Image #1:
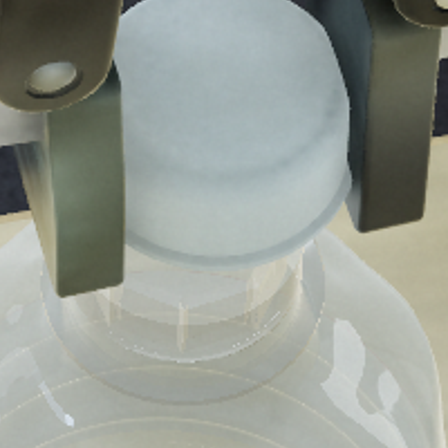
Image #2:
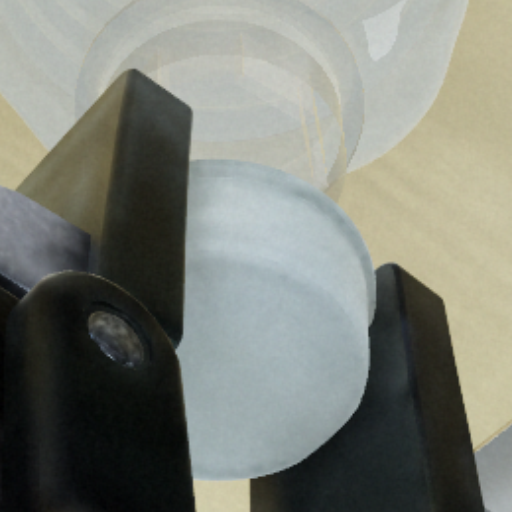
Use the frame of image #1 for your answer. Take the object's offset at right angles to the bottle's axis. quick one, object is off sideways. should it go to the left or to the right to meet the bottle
to the left

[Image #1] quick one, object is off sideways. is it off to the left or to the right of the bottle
to the right

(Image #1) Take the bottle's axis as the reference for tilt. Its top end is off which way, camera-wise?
Toward the camera.

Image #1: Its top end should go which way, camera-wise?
Away from the camera.

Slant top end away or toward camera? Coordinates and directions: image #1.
away

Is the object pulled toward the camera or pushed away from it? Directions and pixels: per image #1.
pulled

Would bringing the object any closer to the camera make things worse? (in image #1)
Yes

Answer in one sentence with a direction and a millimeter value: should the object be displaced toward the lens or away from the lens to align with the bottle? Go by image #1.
It should be displaced 1.9 mm away from the lens.
